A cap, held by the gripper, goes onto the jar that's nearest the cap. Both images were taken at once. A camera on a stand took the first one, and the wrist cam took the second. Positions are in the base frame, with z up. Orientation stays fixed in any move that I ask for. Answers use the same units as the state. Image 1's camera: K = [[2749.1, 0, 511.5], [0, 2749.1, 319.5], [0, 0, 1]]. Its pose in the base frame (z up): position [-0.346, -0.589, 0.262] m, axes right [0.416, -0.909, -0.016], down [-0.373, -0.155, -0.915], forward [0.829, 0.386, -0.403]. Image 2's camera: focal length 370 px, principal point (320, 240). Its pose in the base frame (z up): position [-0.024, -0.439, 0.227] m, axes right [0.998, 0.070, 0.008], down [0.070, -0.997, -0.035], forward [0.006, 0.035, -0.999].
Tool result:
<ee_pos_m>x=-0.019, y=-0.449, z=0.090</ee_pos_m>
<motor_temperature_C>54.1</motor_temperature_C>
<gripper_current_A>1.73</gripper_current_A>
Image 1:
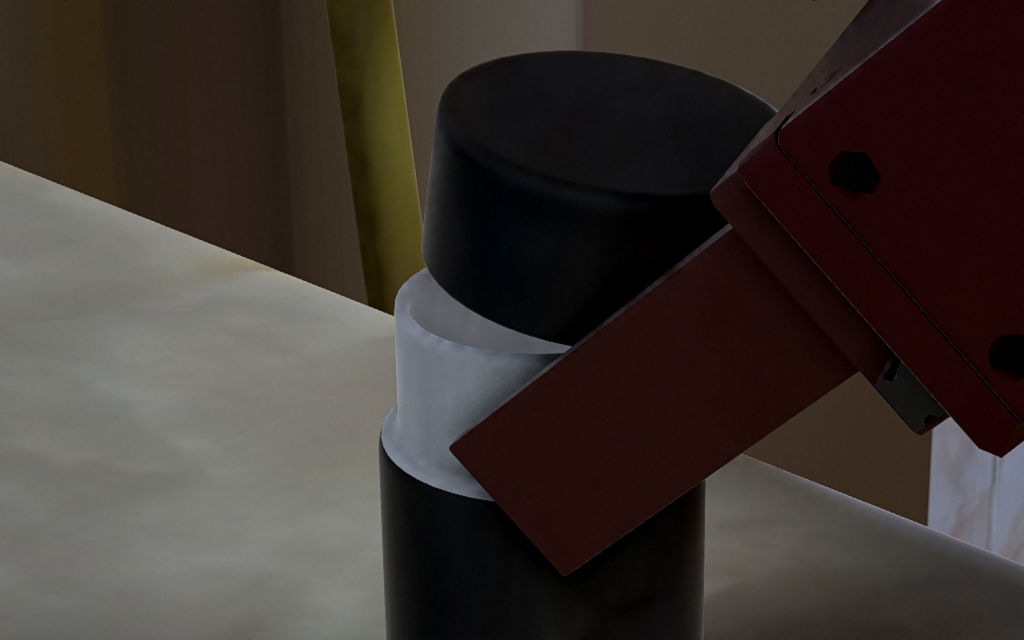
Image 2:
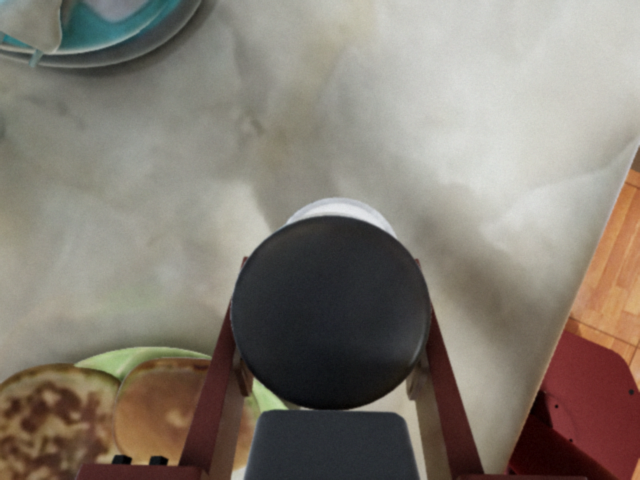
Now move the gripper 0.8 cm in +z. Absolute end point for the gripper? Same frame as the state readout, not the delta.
x=-0.019, y=-0.449, z=0.098

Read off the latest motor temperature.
54.1 C

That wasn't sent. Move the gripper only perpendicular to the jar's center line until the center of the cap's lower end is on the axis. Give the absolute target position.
x=-0.017, y=-0.439, z=0.090
